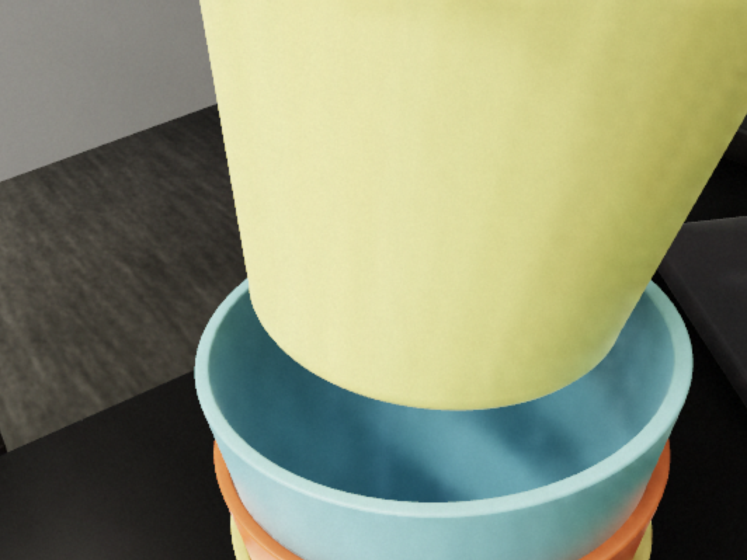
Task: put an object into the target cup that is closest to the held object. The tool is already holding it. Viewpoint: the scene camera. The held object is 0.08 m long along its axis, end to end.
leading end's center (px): (428, 291)
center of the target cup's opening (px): (426, 336)
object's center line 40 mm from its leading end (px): (469, 43)
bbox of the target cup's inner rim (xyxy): [208, 222, 673, 499]
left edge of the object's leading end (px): (252, 279)
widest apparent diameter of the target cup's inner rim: 466 px
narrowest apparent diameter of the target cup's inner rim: 278 px
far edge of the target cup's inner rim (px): (425, 222)
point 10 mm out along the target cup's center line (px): (425, 285)
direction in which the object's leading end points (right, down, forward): [0.04, 0.71, 0.70]
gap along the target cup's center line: 7 mm
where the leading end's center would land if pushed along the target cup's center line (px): (428, 324)
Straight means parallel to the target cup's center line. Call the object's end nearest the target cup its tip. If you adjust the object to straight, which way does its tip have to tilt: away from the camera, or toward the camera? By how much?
Toward the camera, 2 degrees
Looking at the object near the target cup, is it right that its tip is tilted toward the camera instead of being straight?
No
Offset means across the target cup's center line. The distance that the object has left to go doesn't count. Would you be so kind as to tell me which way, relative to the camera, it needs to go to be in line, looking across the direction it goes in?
Toward the camera
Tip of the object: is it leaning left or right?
Left.
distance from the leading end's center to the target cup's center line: 3 mm
